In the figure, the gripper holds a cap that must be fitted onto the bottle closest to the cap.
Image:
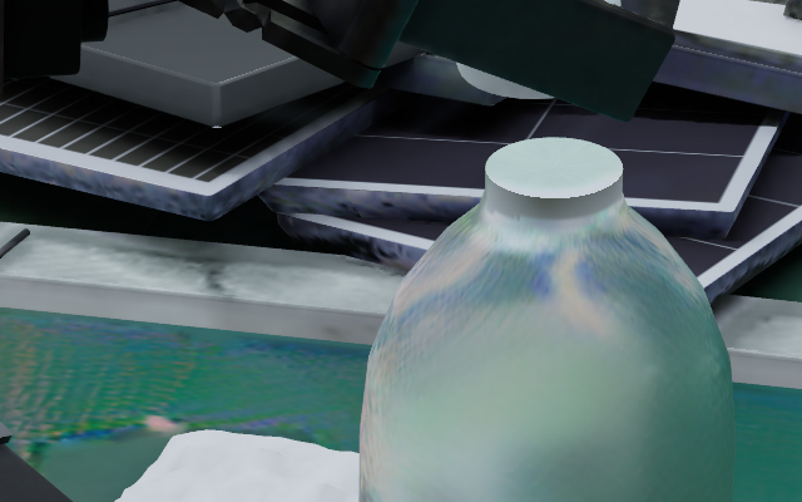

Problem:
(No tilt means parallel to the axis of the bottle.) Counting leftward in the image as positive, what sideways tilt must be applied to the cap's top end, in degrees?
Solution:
-2.0°
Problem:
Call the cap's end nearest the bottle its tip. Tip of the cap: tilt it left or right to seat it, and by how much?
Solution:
Left by 2.0°
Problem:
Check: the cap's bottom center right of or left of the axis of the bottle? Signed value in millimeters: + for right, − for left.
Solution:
-3.2
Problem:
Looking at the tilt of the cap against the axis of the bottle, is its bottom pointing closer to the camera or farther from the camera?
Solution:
Farther
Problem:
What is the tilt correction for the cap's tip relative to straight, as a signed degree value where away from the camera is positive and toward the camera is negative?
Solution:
-2.1°
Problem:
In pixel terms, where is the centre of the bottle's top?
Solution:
[554, 167]
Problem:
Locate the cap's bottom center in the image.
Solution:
[539, 61]
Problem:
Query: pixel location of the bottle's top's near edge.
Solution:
[554, 198]
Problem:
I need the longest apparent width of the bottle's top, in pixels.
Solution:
137
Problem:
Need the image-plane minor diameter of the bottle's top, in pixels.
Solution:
61
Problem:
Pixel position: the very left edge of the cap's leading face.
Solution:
[456, 64]
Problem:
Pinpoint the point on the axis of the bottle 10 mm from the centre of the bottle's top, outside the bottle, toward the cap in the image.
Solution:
[554, 125]
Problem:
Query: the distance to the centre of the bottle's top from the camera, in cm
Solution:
69.1 cm
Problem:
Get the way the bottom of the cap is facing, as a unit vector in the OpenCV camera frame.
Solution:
[0.05, 0.87, 0.50]
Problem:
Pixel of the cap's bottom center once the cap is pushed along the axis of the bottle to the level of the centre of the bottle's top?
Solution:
[539, 171]
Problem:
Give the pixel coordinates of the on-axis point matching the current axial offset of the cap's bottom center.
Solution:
[554, 57]
